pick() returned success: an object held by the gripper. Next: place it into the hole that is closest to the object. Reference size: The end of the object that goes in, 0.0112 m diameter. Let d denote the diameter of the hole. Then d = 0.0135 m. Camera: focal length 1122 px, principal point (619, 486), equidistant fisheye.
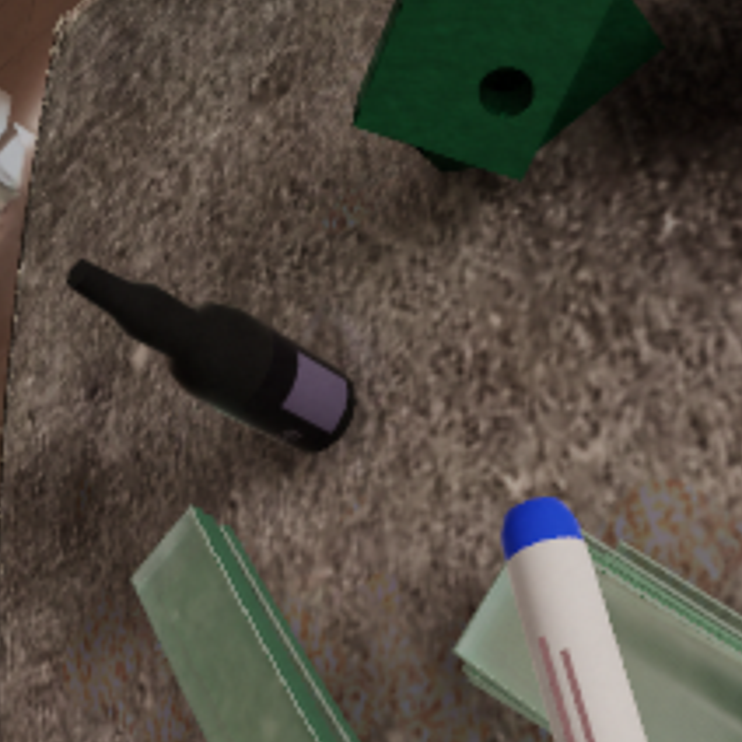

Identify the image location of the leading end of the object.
(530, 501)
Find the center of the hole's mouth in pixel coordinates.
(506, 92)
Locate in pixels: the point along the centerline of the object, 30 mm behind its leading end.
(588, 702)
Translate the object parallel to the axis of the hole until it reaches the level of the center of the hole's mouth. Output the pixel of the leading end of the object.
(494, 85)
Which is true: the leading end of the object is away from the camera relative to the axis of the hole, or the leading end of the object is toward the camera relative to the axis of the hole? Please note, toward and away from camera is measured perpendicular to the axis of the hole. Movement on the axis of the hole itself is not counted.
toward
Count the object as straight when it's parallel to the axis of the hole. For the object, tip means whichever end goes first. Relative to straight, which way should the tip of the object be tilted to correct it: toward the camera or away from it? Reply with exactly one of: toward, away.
away
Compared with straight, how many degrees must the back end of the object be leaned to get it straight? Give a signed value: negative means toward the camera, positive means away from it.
-19°
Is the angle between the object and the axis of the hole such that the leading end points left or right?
left
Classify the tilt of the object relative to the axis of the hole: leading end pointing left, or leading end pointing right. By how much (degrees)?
left, 9 degrees
